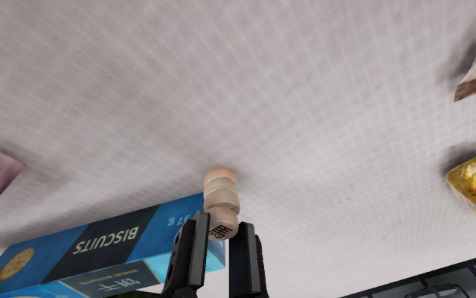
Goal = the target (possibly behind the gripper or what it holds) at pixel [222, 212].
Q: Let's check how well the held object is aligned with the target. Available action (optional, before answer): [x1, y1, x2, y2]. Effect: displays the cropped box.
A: [150, 170, 250, 270]
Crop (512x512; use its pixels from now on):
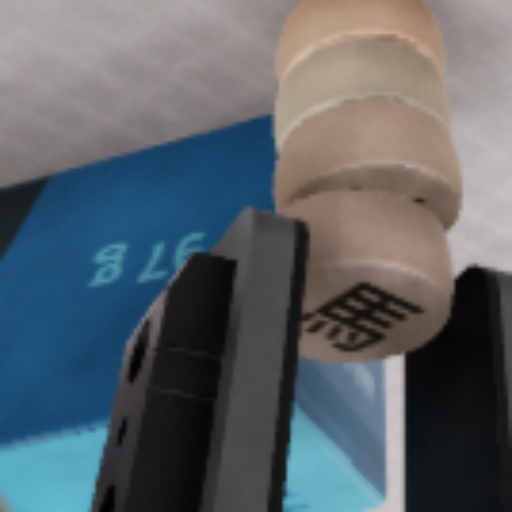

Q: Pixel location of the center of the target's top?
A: (370, 218)

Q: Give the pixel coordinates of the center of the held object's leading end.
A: (354, 240)

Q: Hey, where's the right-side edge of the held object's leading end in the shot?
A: (447, 237)

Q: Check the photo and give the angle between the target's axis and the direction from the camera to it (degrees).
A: 59°

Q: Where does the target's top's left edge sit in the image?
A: (276, 227)

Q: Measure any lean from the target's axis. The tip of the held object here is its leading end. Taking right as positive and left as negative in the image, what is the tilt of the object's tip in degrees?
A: 3°

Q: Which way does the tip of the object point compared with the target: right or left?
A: Right

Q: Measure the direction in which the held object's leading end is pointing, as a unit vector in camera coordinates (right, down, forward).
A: [-0.06, -0.63, 0.78]

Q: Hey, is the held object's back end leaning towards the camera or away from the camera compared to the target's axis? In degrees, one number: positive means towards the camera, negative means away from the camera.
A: 2

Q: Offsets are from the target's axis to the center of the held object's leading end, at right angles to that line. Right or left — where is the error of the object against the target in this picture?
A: Left

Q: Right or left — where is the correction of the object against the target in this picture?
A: Right

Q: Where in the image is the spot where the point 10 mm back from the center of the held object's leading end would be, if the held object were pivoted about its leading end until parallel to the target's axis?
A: (357, 314)

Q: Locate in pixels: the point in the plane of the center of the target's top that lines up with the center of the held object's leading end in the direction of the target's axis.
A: (353, 225)

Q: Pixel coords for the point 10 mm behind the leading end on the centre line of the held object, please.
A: (352, 314)

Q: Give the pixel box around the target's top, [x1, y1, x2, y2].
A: [277, 164, 462, 267]

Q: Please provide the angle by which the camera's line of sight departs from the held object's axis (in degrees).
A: 58°
